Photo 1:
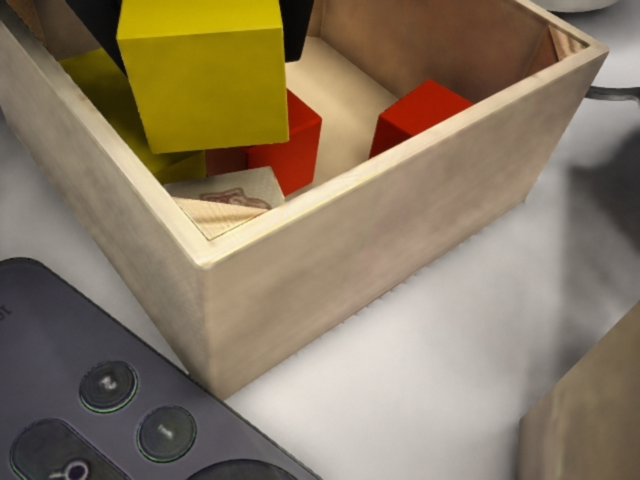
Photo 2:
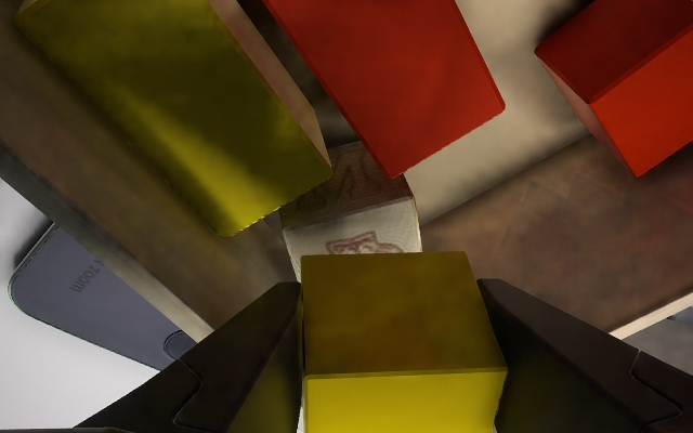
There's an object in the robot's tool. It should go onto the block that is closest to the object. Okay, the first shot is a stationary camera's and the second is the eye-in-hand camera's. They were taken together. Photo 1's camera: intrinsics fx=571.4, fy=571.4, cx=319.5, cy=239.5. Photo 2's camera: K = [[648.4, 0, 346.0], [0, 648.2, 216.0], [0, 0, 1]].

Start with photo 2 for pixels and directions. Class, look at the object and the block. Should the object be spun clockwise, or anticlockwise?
anticlockwise

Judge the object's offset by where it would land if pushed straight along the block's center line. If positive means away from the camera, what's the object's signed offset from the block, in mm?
-10 mm

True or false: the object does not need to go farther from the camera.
False

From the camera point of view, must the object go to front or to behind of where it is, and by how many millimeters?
To behind, 10 mm

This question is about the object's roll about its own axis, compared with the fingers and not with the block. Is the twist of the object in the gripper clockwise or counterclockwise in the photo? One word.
clockwise

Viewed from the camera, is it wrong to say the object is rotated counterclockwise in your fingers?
Yes

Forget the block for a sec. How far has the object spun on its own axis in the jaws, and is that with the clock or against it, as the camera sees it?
2 degrees with the clock

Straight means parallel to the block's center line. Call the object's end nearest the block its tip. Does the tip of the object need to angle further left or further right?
Further left

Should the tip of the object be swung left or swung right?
It should be swung left.

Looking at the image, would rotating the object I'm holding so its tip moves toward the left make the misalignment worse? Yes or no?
No

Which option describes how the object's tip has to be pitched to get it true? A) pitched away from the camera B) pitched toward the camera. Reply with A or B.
B
